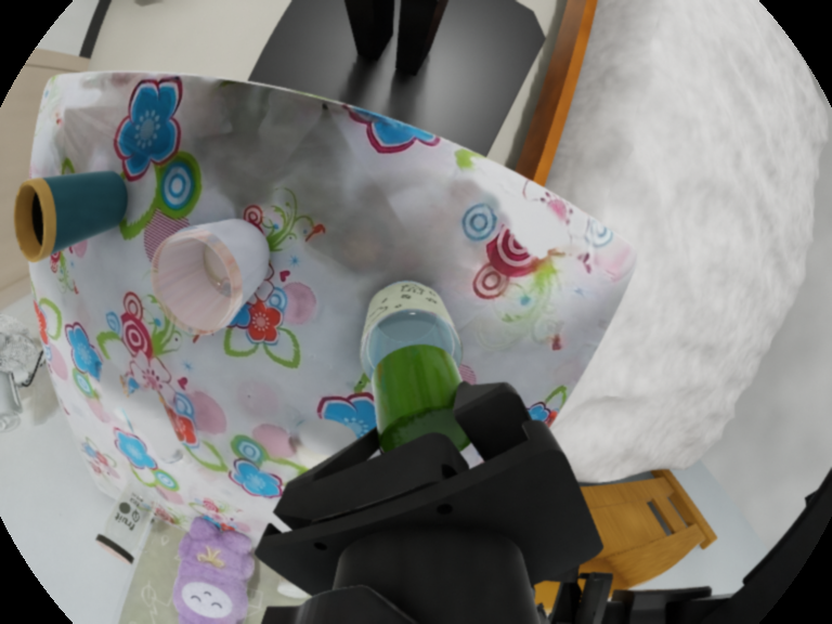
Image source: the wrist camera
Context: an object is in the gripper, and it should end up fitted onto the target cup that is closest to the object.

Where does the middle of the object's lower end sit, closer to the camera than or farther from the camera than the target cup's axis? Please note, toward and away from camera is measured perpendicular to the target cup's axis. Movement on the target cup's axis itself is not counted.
farther

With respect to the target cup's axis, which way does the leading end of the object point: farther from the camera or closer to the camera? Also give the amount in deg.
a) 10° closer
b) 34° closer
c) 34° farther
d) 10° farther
a

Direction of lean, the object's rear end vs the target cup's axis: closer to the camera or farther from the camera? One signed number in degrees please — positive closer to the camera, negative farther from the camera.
-10

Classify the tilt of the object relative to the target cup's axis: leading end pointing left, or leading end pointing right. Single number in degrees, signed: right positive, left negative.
-4

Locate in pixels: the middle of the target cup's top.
(412, 359)

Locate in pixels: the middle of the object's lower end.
(415, 378)

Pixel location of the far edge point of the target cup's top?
(417, 397)

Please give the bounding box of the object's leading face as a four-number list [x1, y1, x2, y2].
[372, 344, 456, 406]

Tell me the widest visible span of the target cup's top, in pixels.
98 px

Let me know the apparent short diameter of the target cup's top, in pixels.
83 px

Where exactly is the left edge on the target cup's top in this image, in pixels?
(363, 365)

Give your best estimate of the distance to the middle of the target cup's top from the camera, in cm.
20.5 cm

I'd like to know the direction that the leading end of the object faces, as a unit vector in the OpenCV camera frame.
[-0.17, -0.54, 0.82]

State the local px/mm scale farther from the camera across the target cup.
1.3

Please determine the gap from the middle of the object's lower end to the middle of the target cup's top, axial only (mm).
15.7 mm

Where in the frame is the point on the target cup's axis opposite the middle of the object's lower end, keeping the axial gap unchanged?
(414, 373)

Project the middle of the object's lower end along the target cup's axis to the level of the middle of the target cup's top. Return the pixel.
(413, 364)
